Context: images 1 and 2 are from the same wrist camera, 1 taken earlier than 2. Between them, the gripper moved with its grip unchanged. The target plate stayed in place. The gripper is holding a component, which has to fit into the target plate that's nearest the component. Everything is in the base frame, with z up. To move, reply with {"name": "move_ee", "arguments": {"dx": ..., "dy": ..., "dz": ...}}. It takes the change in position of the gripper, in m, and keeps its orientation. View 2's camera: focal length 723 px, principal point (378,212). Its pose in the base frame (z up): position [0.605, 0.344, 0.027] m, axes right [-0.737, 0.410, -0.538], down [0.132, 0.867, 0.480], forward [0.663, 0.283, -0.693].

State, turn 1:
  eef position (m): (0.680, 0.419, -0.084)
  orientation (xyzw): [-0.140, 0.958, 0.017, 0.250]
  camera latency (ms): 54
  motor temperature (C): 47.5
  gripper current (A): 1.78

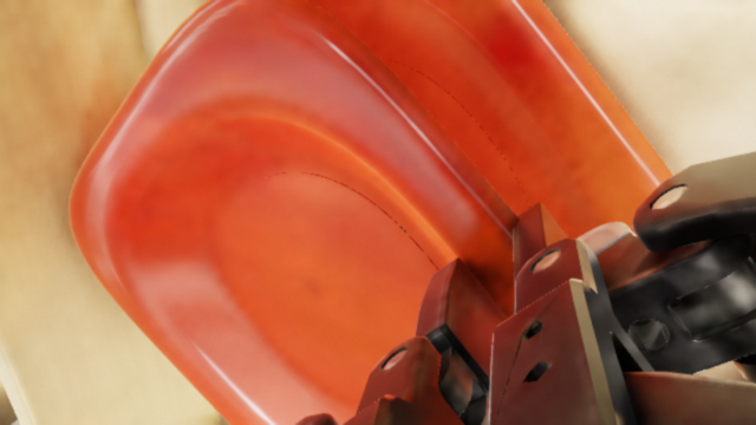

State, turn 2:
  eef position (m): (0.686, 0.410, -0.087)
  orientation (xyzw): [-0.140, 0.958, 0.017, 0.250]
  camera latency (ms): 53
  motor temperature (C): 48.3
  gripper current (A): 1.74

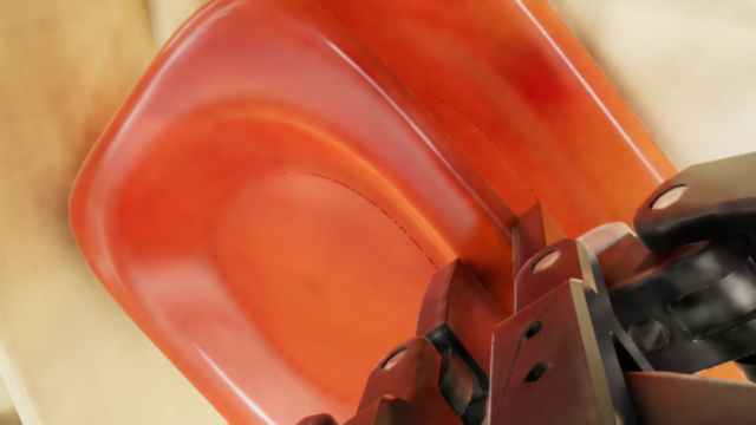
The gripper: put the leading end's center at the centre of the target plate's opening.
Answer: {"name": "move_ee", "arguments": {"dx": -0.010, "dy": -0.003, "dz": -0.020}}
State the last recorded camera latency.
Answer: 53 ms
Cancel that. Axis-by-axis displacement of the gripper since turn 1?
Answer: (0.006, -0.009, -0.003)
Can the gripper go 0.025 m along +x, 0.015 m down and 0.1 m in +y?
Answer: {"name": "move_ee", "arguments": {"dx": 0.025, "dy": 0.100, "dz": -0.015}}
